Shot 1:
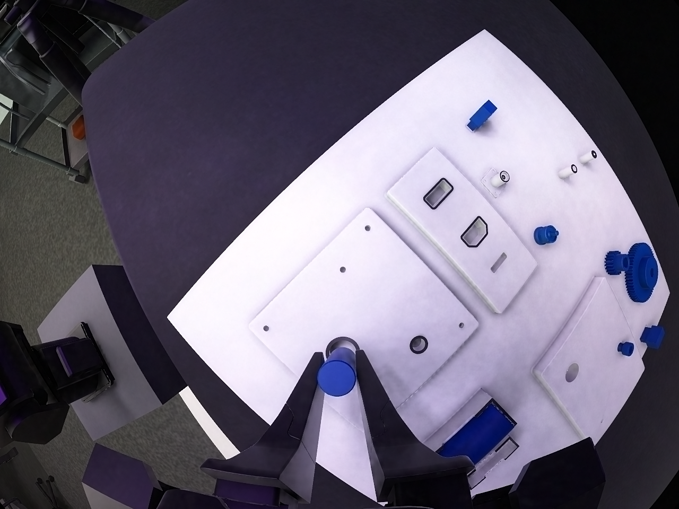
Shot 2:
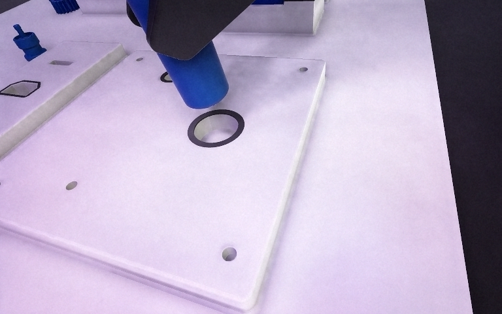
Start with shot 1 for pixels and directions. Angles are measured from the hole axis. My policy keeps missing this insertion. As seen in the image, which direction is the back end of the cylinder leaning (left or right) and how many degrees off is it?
Left, 3 degrees
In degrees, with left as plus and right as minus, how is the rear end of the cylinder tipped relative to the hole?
+3°
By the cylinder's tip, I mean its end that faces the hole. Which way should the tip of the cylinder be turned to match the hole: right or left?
Left
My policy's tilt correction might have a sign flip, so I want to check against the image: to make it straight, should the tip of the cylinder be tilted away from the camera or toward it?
The tip should be tilted toward the camera.
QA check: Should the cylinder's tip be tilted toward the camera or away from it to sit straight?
The tip should be tilted 9° toward the camera.
